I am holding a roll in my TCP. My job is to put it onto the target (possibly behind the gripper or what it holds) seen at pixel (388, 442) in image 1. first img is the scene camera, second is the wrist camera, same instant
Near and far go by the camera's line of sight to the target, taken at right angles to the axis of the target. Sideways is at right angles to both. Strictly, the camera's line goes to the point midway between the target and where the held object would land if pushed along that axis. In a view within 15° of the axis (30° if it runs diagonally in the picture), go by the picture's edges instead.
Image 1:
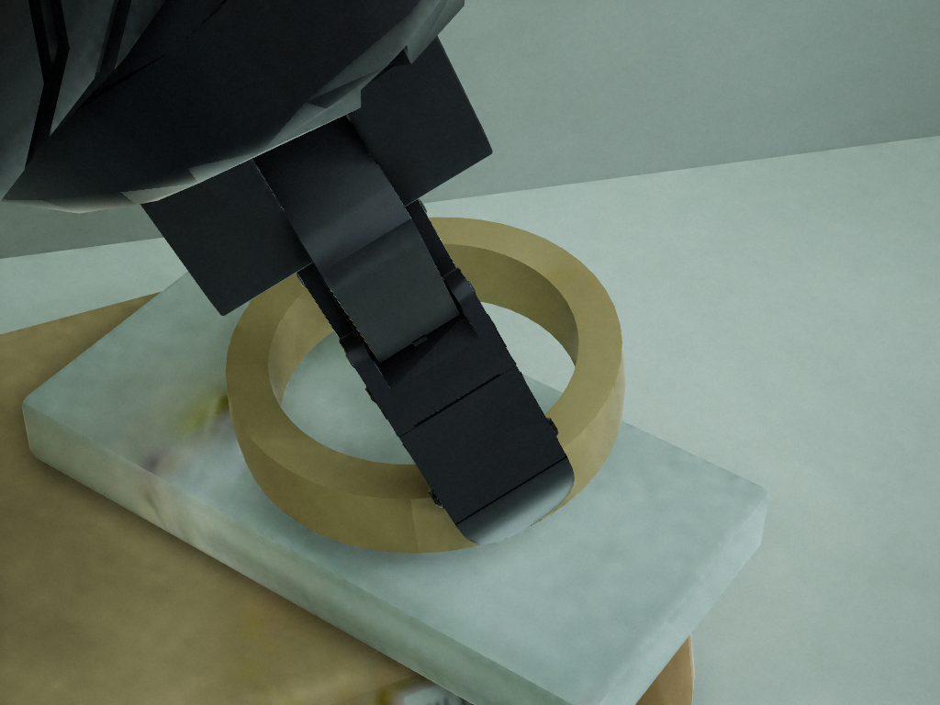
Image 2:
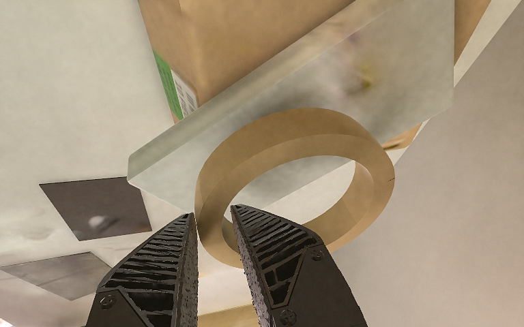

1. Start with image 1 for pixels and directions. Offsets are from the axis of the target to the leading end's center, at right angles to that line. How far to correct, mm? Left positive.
10.8 mm
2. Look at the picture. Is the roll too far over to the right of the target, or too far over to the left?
right
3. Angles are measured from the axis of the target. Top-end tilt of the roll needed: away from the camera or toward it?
The top end needs tilting 3° away from the camera.
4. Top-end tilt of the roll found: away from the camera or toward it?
The top end is tilted 3° toward the camera.
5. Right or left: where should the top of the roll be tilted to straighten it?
right
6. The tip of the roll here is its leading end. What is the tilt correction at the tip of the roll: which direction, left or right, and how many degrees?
Left, 6°
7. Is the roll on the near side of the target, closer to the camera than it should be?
Yes
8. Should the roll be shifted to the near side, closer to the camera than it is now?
No
